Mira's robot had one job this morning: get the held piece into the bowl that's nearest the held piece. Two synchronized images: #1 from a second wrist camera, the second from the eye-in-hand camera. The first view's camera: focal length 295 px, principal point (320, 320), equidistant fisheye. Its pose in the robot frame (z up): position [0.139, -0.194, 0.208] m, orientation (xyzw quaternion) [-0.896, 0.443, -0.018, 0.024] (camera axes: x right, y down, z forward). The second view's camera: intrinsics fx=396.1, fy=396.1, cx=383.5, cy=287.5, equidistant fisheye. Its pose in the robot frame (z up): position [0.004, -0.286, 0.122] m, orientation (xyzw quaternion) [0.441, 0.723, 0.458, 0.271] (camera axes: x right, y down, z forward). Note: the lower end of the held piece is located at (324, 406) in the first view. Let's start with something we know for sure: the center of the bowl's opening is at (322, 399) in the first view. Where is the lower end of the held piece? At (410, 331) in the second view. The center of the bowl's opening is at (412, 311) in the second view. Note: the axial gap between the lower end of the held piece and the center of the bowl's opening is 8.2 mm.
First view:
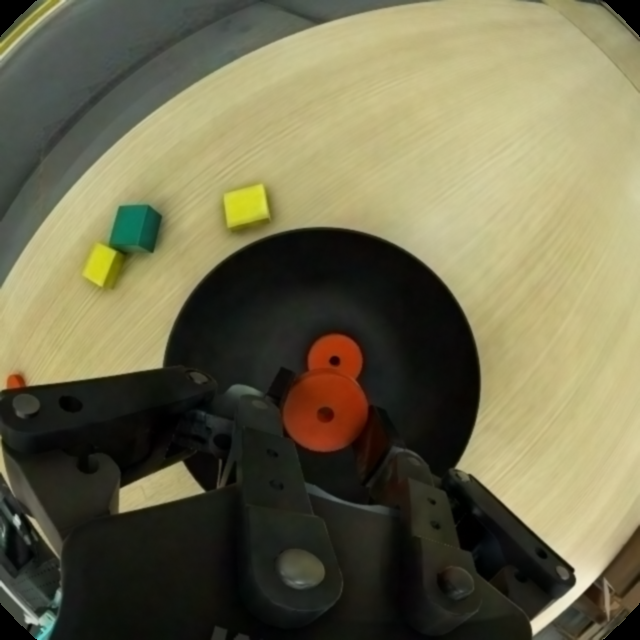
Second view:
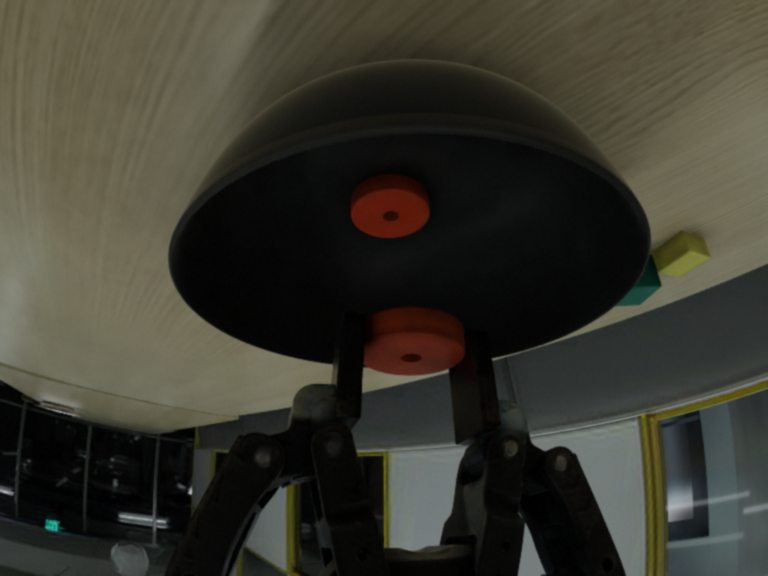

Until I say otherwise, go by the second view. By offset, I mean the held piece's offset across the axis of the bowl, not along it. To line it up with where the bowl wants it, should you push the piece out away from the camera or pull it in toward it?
Push out
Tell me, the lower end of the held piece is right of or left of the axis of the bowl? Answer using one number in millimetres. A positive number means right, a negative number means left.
-0.8
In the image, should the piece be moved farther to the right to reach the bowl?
Yes
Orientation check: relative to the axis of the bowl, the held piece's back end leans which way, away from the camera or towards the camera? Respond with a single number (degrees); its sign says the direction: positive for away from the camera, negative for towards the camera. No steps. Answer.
-7
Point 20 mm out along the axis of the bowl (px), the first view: (323, 409)
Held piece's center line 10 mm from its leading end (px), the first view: (325, 414)
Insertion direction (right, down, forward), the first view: [-0.01, 0.06, 1.00]
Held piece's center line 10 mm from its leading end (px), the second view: (411, 357)
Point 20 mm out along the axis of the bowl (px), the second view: (414, 364)
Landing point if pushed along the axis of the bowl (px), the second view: (410, 309)
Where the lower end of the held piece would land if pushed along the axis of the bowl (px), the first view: (324, 402)
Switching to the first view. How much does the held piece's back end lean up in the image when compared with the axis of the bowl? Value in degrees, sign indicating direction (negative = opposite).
-7
